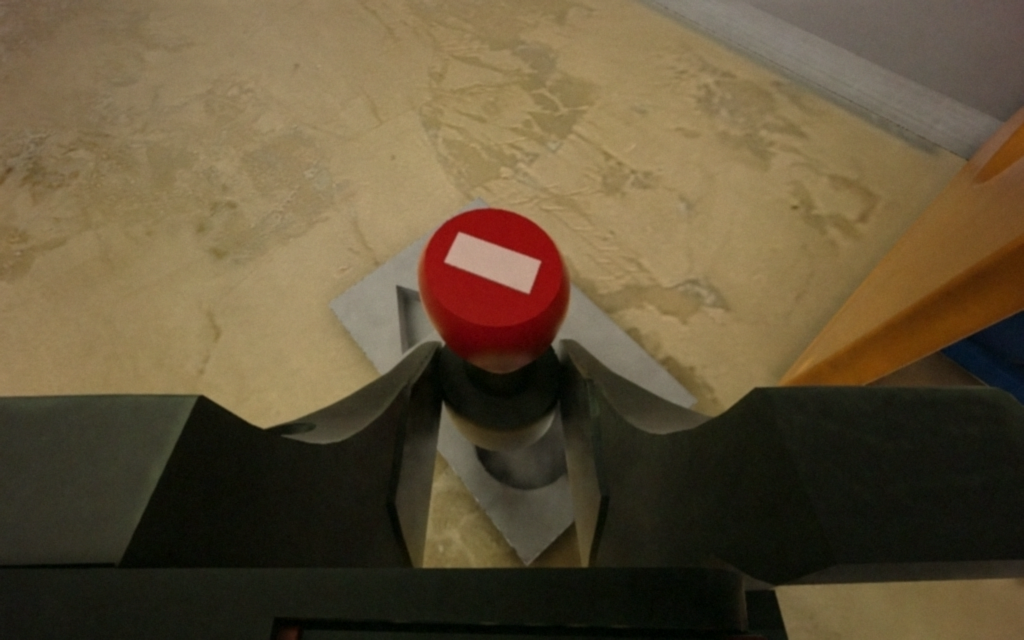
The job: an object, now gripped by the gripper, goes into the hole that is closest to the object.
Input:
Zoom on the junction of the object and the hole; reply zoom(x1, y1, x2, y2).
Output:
zoom(300, 220, 670, 590)
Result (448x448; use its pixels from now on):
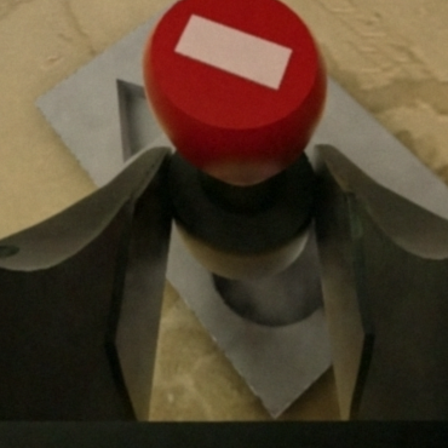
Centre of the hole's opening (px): [269, 256]
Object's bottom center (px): [241, 212]
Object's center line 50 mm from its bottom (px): [231, 120]
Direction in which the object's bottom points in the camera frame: [0.02, 0.51, 0.86]
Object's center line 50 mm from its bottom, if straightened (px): [218, 143]
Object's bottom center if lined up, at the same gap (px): [265, 242]

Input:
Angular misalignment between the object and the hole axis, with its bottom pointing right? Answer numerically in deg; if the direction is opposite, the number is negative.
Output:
-2.9

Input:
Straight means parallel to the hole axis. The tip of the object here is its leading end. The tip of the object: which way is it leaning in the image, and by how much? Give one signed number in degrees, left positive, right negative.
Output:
2.9°

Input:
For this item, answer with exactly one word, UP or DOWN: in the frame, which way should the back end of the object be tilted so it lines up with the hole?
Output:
DOWN

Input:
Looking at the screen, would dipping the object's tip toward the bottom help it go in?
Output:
No

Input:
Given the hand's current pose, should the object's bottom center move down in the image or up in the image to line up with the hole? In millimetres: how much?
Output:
Down, 8 mm

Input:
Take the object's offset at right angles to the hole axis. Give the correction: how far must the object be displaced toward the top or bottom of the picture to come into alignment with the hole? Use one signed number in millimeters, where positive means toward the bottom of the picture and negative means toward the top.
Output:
+8 mm
